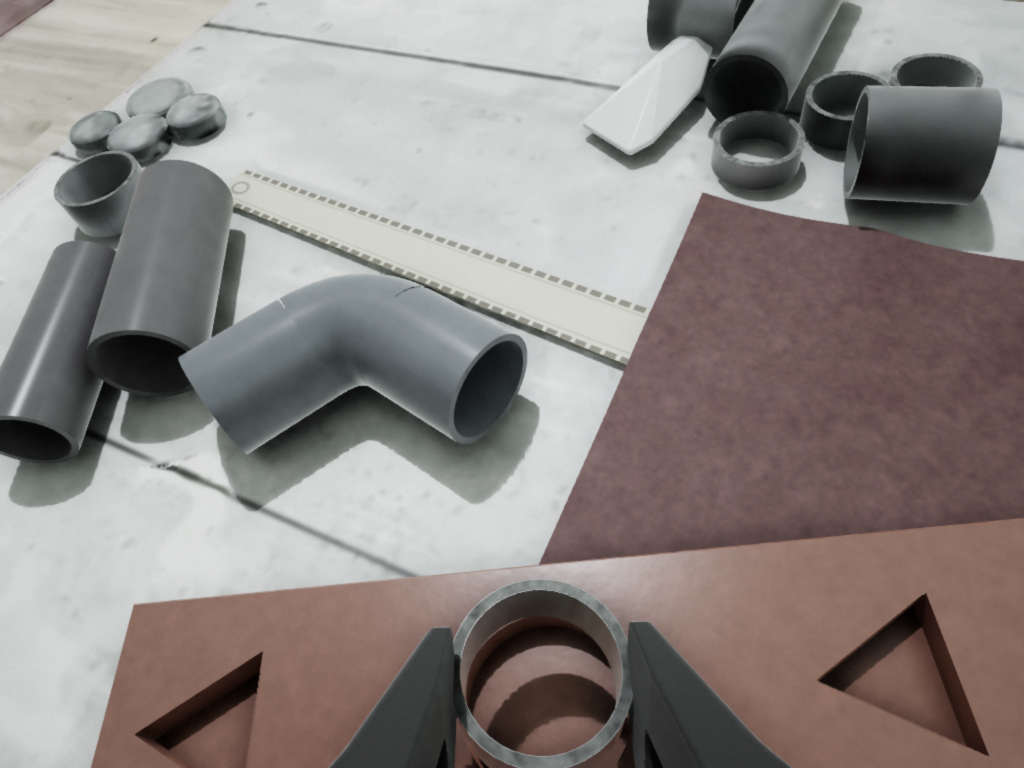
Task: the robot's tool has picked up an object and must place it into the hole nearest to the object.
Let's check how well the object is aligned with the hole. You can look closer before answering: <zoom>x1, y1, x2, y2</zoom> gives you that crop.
<zoom>410, 478, 700, 768</zoom>
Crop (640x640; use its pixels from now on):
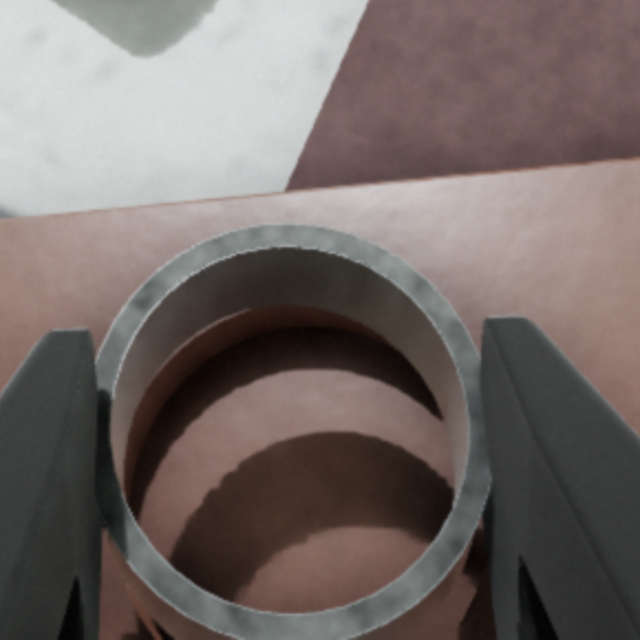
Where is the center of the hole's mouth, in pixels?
(299, 493)
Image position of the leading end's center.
(288, 466)
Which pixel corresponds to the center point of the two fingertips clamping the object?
(288, 394)
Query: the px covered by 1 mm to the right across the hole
13.0
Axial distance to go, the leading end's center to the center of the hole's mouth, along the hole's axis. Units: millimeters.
Can't tell exactly from nearly end-on: probably 0 to 14 mm. A look from the side would settle it.
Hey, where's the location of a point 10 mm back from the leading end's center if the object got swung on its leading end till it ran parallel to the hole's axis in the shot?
(272, 433)
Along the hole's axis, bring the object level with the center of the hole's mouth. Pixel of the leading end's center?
(300, 491)
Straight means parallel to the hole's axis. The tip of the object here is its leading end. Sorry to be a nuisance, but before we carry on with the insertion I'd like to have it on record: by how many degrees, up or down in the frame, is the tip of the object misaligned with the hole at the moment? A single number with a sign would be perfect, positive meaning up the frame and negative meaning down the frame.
-4°
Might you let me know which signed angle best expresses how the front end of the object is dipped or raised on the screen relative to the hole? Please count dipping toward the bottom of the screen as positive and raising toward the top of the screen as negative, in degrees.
+4°
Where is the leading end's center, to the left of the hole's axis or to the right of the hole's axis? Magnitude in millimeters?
Right, 0.1 mm
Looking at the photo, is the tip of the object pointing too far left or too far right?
It's pointing too far left.
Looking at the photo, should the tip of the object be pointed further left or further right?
It should be pointed further right.
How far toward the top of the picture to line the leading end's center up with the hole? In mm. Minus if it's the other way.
-0.2
